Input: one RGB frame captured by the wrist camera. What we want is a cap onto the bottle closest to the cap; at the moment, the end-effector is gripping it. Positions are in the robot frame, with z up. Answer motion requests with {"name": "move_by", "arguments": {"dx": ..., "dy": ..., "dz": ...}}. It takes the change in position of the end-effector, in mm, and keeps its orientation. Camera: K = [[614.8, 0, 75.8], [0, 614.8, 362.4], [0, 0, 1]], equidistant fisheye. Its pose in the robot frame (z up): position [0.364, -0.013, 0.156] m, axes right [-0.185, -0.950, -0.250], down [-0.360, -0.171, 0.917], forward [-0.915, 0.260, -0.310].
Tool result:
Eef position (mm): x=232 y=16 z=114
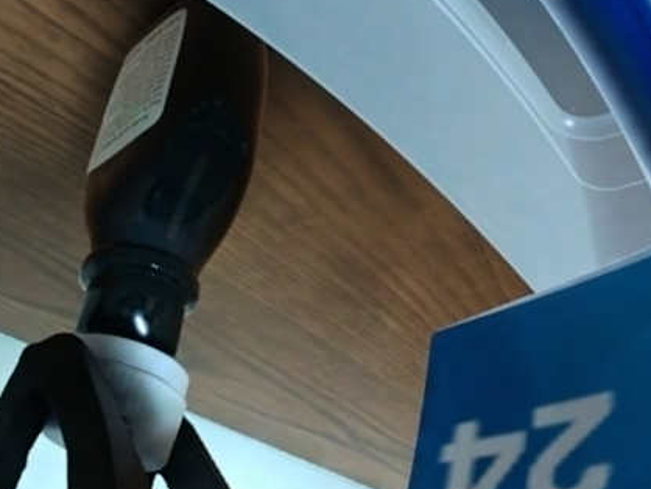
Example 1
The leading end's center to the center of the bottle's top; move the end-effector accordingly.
{"name": "move_by", "arguments": {"dx": 0, "dy": 2, "dz": -4}}
